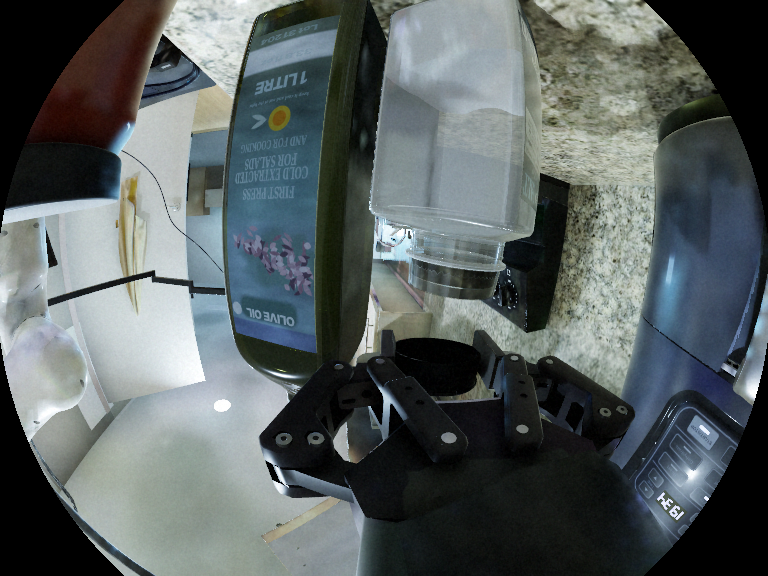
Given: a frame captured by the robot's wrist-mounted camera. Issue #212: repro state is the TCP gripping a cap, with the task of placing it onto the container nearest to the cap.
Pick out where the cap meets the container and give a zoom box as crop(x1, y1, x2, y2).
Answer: crop(370, 230, 540, 400)
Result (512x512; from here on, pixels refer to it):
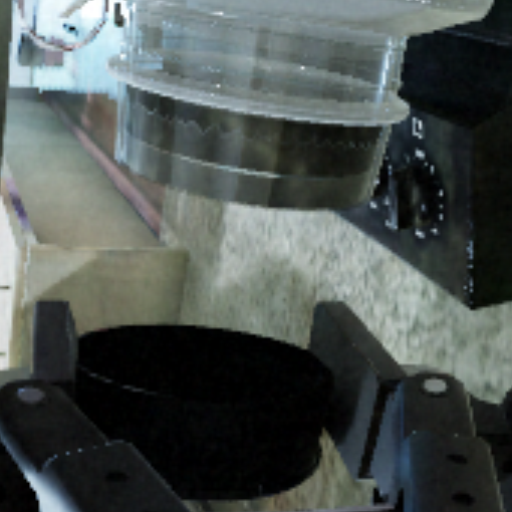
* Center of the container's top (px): (244, 171)
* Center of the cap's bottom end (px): (199, 357)
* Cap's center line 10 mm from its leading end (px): (194, 404)
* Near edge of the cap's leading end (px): (187, 401)
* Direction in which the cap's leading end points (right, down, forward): [0.07, -1.00, -0.07]
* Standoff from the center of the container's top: 39.0 mm
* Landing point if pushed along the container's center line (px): (230, 169)
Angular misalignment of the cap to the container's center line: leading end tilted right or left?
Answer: Left
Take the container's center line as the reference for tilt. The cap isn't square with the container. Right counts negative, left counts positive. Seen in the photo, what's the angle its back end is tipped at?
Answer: -4°
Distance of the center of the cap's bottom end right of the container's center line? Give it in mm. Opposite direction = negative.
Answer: -2.7
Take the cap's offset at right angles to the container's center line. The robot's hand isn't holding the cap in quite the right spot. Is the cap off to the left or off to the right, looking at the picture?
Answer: It's off to the left.
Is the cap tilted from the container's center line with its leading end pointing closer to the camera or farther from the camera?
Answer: Farther
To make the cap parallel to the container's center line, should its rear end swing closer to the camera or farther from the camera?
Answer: Farther
